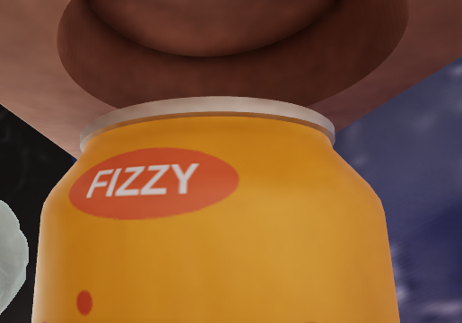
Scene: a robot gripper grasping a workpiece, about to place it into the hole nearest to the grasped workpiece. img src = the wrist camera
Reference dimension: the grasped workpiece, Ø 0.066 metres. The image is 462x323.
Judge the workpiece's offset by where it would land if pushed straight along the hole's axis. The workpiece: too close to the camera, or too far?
Too far

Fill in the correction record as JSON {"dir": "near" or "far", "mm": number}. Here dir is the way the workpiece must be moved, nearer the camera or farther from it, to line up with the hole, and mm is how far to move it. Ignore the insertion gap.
{"dir": "near", "mm": 6}

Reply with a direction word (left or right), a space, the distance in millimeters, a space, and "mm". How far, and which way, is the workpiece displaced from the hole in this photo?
left 4 mm
